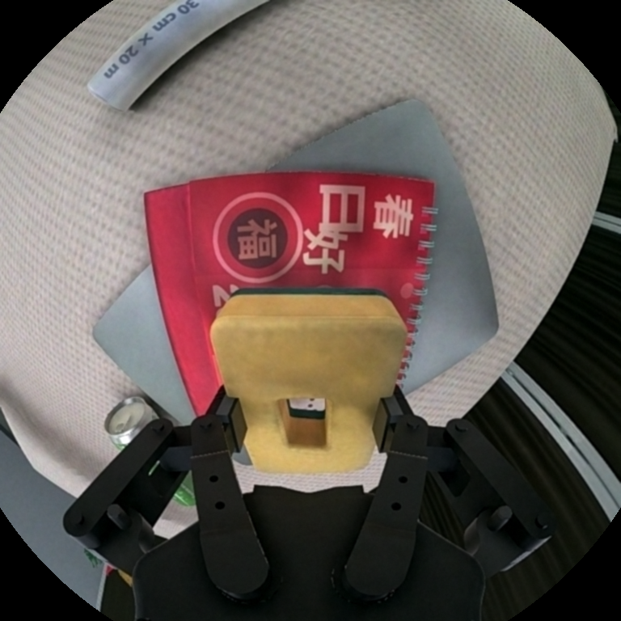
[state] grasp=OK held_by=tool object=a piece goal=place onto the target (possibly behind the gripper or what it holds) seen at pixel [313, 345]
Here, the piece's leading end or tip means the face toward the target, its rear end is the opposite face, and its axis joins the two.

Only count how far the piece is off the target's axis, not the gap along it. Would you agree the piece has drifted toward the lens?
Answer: No
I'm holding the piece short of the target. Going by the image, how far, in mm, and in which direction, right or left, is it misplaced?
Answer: 6.2 mm, left
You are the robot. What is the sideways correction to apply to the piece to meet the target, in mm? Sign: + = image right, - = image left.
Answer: +6.2 mm
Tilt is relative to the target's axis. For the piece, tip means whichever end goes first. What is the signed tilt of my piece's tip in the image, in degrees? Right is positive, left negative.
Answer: 6°
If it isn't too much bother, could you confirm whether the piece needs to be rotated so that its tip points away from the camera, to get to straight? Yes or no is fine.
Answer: Yes
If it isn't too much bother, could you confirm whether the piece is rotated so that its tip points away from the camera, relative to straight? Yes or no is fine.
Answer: No
